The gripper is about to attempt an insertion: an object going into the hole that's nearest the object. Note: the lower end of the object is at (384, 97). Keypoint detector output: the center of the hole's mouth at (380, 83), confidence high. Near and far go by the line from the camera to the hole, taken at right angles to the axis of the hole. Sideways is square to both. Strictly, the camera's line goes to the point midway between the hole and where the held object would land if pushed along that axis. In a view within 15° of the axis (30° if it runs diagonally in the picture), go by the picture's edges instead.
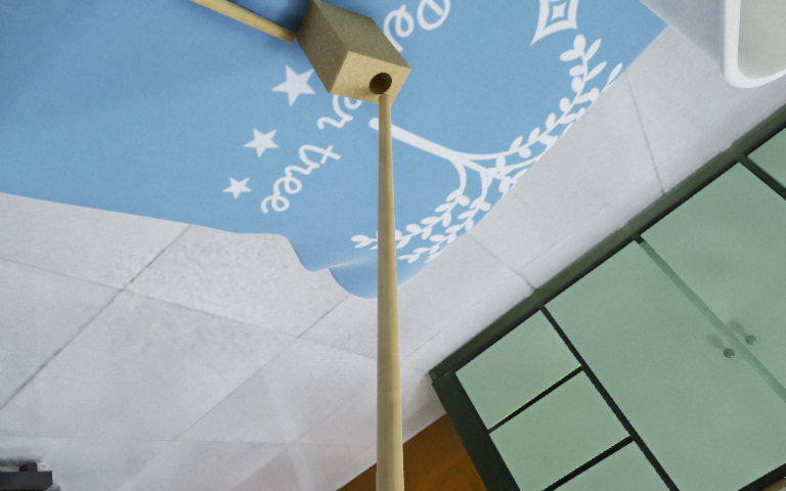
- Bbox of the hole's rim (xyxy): [369, 72, 392, 94]
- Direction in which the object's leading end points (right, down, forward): [-0.02, -0.78, 0.63]
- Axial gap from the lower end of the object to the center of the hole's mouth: 4.5 mm
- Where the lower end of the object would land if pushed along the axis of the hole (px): (379, 90)
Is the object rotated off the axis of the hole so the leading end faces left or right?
Right
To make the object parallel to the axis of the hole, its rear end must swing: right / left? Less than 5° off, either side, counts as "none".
Right
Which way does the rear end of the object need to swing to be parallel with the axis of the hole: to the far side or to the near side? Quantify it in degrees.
12° to the far side
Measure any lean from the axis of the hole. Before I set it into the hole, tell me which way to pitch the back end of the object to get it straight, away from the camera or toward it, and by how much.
Away from the camera by 12°
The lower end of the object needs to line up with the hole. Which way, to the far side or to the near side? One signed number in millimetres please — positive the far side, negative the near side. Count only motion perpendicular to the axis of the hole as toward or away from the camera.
-2.2
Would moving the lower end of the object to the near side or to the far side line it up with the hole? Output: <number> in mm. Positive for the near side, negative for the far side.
2.2
